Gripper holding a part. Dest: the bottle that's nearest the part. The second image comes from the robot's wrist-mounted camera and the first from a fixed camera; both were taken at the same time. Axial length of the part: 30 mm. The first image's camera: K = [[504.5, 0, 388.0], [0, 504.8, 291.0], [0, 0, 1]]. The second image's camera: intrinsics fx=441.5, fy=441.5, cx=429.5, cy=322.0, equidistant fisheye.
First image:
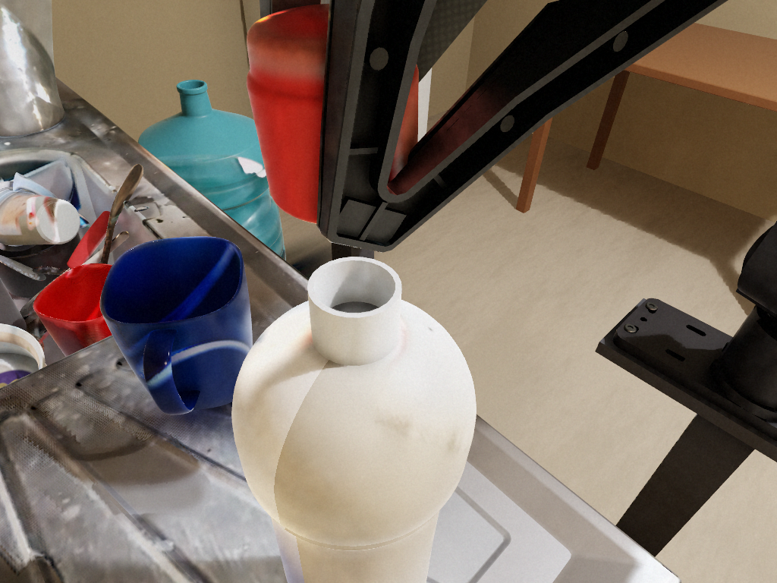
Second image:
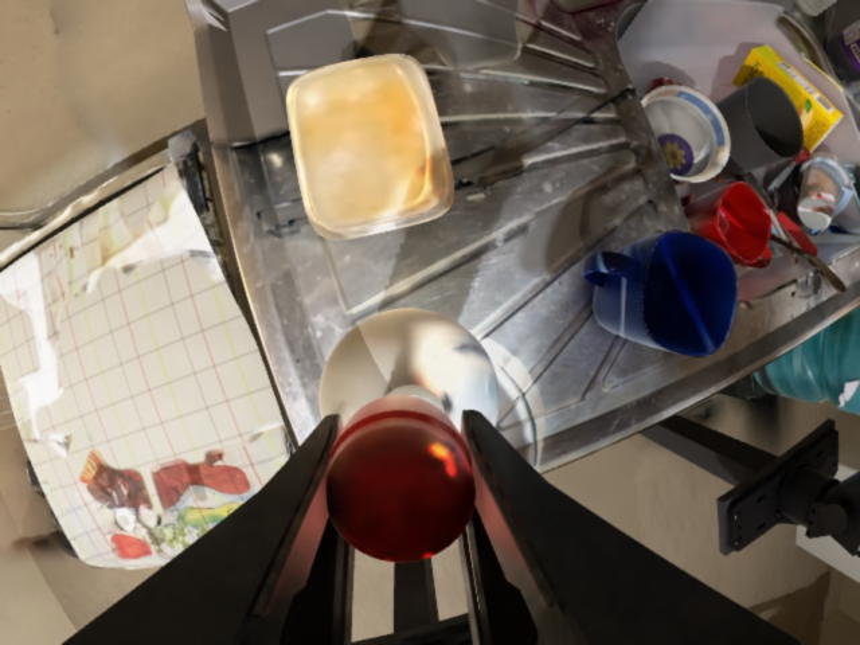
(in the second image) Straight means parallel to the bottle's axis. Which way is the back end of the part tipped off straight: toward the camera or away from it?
The back end is tipped toward the camera.
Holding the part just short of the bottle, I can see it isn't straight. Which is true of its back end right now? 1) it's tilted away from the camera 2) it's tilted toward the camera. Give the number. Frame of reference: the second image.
2
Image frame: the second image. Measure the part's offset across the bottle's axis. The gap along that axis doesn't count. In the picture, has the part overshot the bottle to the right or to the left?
It has overshot to the left.
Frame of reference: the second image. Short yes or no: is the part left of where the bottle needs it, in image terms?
Yes
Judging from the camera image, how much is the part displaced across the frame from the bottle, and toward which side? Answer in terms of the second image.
3.3 mm toward the left
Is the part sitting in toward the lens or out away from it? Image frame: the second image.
in
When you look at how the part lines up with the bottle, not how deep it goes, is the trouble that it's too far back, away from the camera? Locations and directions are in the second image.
No
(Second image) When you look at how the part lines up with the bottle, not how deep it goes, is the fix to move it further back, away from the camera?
Yes
